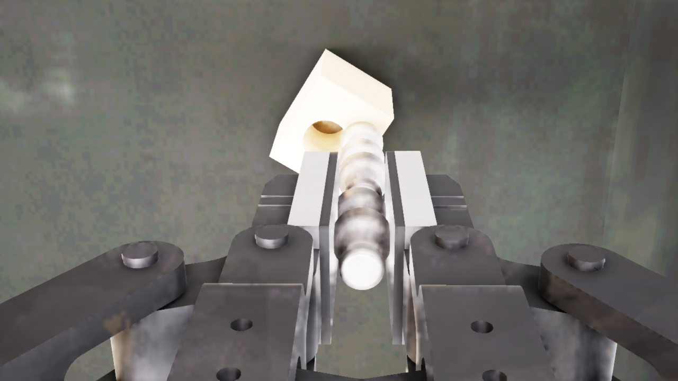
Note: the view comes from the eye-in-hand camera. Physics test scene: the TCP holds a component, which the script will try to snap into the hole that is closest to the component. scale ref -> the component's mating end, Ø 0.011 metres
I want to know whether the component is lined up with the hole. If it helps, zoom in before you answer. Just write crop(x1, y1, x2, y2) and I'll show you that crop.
crop(280, 30, 480, 230)
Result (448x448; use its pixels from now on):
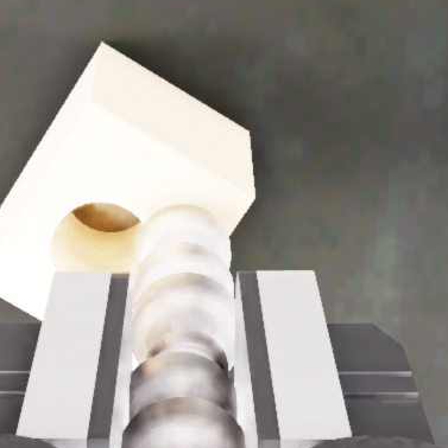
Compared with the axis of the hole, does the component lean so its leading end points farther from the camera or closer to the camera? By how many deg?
4° farther
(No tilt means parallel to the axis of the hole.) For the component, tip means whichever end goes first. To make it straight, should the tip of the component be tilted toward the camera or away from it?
The tip should be tilted 4° toward the camera.
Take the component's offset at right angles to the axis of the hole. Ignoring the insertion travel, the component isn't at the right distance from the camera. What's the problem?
It's too close to the camera.
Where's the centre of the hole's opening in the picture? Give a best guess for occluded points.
(101,250)
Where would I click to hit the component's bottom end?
(183,248)
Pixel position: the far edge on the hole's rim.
(97,297)
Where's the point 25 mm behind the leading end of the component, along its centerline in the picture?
(182,315)
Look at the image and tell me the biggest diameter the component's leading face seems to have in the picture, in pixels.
95
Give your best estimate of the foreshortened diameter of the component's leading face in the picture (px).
91
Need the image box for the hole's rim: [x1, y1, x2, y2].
[50, 202, 151, 297]
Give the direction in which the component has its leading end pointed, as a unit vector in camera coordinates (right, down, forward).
[0.03, -0.33, 0.94]
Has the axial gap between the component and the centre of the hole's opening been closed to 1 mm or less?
Yes
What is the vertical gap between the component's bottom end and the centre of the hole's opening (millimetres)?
0.4
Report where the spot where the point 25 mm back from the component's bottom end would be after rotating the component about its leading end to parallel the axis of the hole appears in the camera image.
(181,331)
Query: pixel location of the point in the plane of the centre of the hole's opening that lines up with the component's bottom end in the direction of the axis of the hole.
(183,247)
